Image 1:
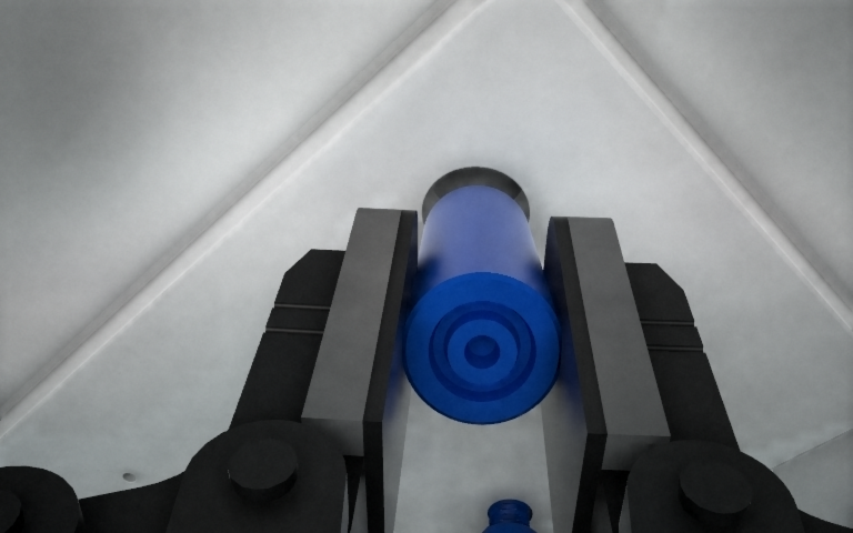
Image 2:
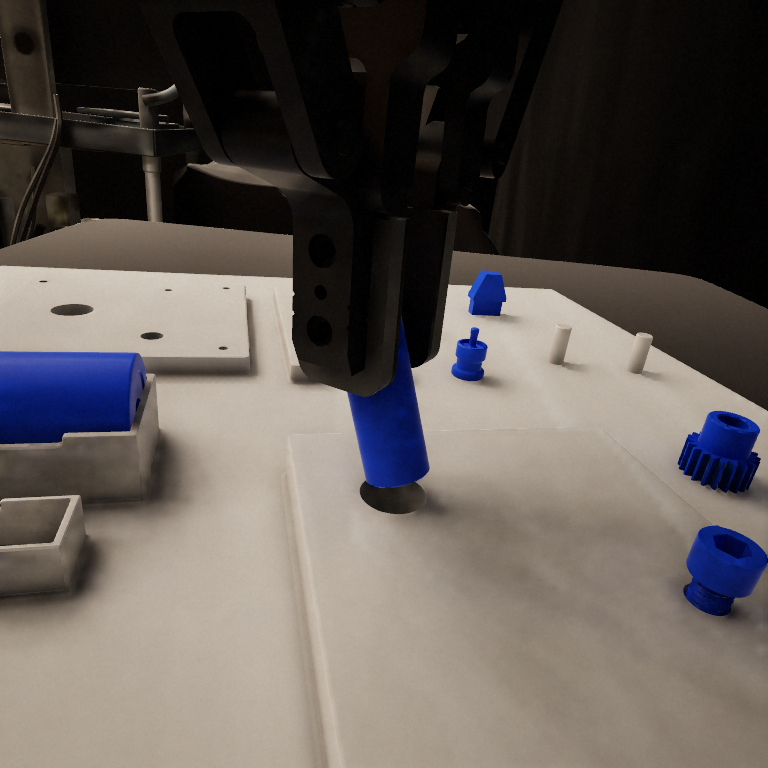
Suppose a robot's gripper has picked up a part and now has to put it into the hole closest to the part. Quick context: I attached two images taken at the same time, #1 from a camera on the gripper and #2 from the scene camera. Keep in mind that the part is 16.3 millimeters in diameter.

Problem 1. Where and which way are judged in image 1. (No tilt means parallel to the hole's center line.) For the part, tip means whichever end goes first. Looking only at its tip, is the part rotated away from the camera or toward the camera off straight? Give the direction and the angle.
Away from the camera, 20°
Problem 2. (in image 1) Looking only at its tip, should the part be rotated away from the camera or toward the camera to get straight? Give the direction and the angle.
Toward the camera, 20°
